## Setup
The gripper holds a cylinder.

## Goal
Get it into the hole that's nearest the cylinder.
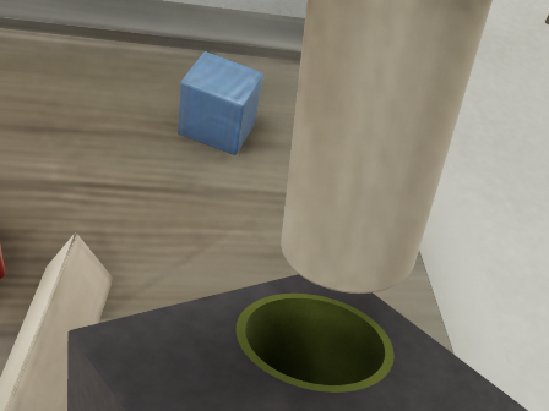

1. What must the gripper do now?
Swing the cylinder's rear end 3° to the right and 11° further from the camera, pivoting on its leading end. Move the cylinder 1.8 mm to the left and 3.7 mm nearer to the camera. Then guide it straight in.
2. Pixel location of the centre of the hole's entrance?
(316, 337)
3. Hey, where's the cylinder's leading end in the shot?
(347, 249)
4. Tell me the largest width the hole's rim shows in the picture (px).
143
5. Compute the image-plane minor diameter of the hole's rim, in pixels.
82
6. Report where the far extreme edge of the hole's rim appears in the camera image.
(326, 301)
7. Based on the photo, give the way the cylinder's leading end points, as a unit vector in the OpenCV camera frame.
[-0.10, 0.74, 0.67]
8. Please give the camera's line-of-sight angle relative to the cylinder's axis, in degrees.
52
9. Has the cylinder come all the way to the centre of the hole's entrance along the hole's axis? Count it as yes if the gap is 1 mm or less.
no
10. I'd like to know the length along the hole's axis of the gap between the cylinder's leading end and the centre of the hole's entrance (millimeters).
22.4
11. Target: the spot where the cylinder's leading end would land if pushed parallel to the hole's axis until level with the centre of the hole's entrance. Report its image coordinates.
(325, 331)
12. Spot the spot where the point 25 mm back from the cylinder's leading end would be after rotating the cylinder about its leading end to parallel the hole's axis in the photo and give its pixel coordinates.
(377, 141)
